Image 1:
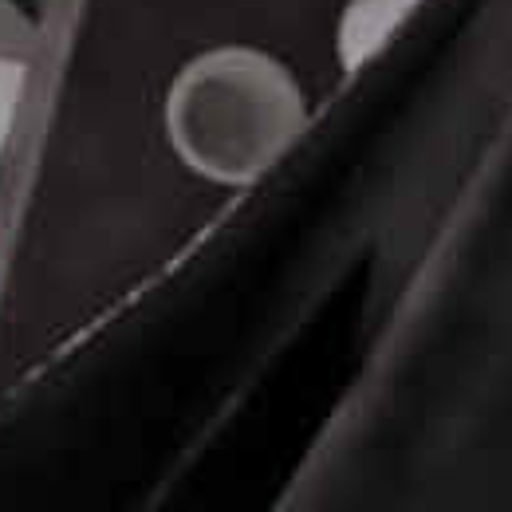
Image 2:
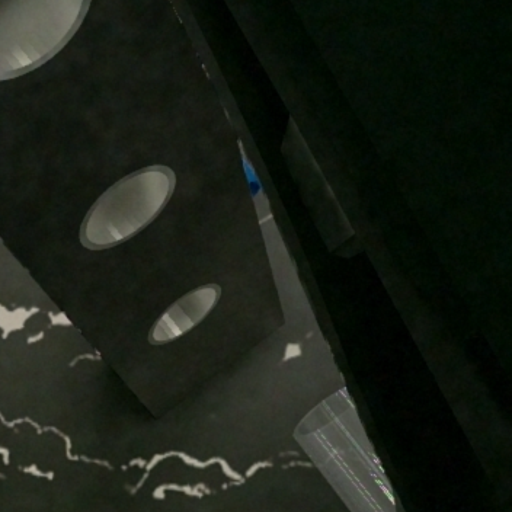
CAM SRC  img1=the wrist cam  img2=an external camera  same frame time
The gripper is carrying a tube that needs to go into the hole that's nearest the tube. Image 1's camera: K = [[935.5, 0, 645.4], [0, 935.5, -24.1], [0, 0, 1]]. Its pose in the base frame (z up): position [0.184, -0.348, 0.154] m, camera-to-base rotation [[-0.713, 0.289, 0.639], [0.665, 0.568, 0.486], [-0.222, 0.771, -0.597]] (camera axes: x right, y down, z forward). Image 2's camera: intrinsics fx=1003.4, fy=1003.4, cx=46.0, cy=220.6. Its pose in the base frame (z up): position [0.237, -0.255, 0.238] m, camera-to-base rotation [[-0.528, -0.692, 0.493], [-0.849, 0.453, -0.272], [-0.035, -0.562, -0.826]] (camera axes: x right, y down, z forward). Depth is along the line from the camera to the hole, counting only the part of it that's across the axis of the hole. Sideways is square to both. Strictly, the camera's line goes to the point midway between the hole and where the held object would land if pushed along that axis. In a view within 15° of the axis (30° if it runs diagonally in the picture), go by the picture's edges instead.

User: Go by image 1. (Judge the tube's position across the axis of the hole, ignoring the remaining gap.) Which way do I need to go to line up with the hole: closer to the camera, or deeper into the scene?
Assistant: Deeper into the scene.
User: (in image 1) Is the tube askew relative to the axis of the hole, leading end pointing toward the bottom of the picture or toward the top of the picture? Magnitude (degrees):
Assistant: Up, 3 deg
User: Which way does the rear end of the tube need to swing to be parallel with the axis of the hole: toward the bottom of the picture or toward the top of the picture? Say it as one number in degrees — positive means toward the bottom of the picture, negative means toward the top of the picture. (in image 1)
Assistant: -3
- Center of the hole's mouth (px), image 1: [238, 114]
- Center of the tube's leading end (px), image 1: [391, 44]
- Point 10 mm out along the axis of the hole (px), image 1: [272, 99]
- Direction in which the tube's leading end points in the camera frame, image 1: [-0.74, 0.23, 0.63]
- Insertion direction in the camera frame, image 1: [-0.71, 0.29, 0.64]
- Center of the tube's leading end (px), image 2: [329, 410]
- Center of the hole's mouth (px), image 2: [128, 208]
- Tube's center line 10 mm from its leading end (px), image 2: [376, 470]
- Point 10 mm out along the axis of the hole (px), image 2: [164, 252]
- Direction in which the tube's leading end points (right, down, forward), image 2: [-0.48, -0.69, 0.53]
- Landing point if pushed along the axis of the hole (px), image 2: [141, 190]
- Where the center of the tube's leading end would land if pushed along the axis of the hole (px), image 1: [210, 125]
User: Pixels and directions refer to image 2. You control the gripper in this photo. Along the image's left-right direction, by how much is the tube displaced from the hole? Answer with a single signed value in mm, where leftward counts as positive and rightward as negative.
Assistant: -3.6 mm
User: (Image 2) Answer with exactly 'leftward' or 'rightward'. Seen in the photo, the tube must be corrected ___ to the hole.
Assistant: leftward
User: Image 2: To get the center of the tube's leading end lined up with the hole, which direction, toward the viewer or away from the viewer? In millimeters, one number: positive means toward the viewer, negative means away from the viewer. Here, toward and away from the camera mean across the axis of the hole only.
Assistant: -2.0
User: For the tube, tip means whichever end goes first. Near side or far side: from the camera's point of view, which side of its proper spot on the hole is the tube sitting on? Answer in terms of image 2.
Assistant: Near side
